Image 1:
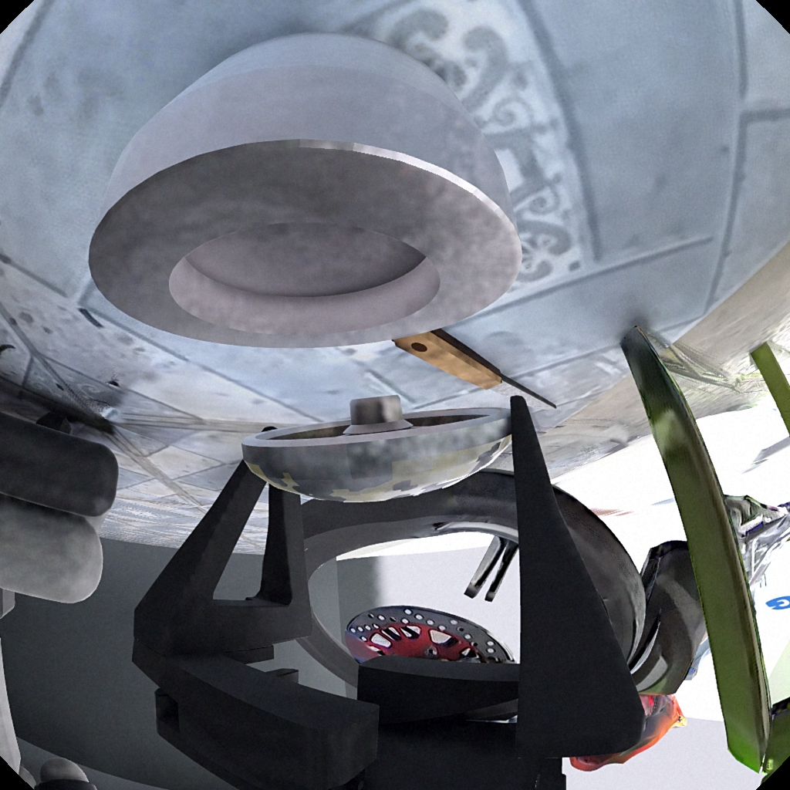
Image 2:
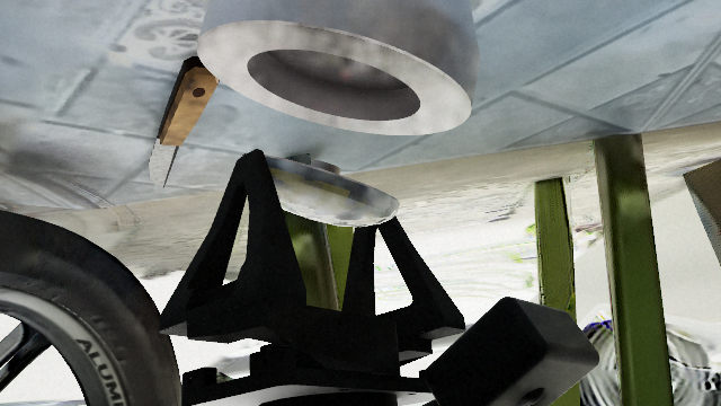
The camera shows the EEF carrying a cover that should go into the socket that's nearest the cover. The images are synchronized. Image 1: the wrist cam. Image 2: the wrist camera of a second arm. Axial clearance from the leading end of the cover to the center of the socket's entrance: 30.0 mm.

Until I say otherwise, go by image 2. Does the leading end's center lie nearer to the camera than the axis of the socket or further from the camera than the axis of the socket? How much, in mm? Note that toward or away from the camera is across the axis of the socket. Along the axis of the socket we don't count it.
further, 18.9 mm

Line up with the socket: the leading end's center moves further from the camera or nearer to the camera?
nearer

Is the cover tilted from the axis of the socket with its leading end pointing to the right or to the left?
right

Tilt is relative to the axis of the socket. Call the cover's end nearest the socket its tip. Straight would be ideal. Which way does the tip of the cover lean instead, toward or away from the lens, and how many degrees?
Toward the lens, 5.4°

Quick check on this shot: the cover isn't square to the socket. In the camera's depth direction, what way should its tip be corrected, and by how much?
Away from the camera, 5.4°
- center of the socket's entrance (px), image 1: (304, 296)
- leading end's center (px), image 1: (374, 397)
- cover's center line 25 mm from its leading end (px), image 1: (384, 483)
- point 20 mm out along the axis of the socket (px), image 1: (304, 363)
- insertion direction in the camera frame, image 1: [-0.06, -0.99, 0.12]
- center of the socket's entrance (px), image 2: (333, 89)
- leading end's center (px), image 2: (326, 164)
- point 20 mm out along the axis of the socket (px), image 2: (323, 131)
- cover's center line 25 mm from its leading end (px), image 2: (310, 215)
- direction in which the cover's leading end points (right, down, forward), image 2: [0.29, -0.95, 0.08]
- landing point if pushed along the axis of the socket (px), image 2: (340, 104)
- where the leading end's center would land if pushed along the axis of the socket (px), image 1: (369, 297)

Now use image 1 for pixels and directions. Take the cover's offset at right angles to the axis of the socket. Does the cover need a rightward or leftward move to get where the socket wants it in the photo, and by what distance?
Leftward, 19.3 mm

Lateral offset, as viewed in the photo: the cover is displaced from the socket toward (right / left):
Right
